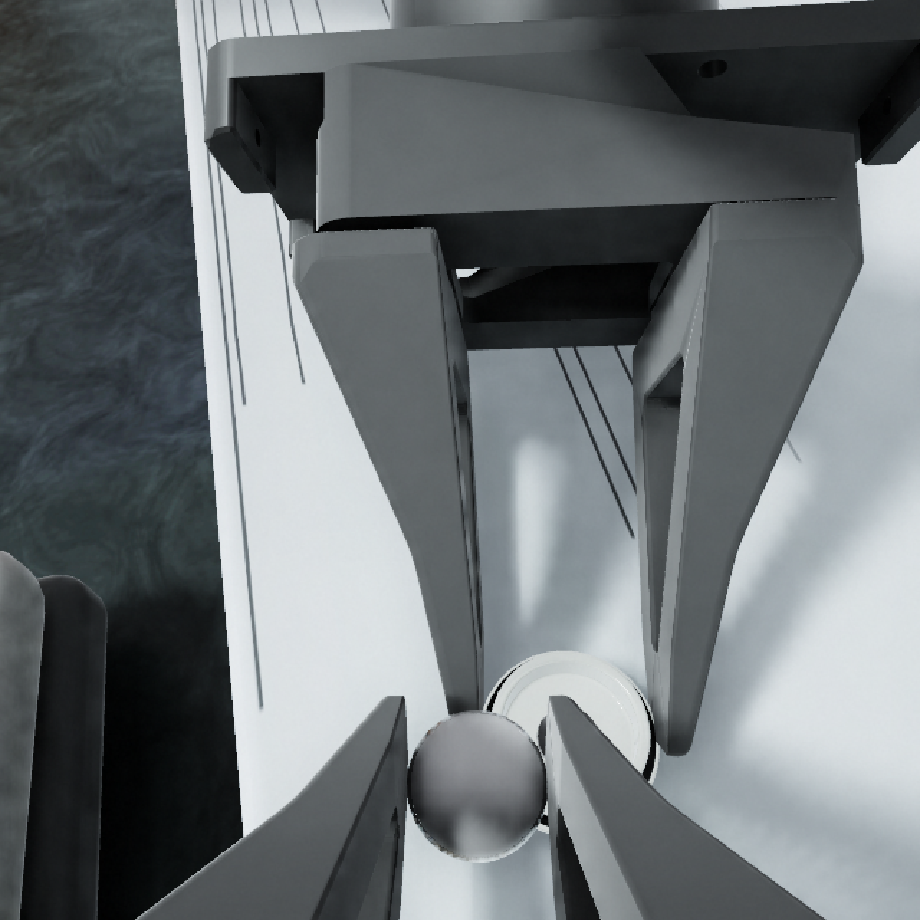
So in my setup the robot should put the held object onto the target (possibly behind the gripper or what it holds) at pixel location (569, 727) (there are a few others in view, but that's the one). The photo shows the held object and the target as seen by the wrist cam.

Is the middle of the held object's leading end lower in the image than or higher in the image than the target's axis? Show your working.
Leading end at [477, 784], target at [569, 727]
Gap along the axis ≈ 7.5 mm
Pushed straight on, it lands at [479, 794]
Its miss has a component of 66.0 px down in the image
Scale that way ≈ 6.75 px/mm
Offset = 66.0 / 6.75 = 9.8 mm
Final answer: Lower
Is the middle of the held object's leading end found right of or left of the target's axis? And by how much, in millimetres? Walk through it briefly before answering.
Leading end at [477, 784], target at [569, 727]
Gap along the axis ≈ 7.5 mm
Pushed straight on, it lands at [479, 794]
Its miss has a component of 93.1 px left
Scale that way ≈ 6.46 px/mm
Offset = 93.1 / 6.46 = 14.4 mm
Final answer: Left, 14.4 mm
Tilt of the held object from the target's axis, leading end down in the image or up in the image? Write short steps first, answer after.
Leading end at [477, 784]
10 mm back along its center line: [477, 777]
If it were straight, that would be at [473, 769]
The difference has a component of 7.7 px down in the image
At about 7.93 px/mm, that's 7.7 / 7.93 = 1.0 mm
Its rear end leans asin(1.0 / 10) = 6° that way, so its leading end points up in the image
Final answer: Up
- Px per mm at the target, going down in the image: 6.5
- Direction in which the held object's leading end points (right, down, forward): [0.02, 0.46, 0.89]
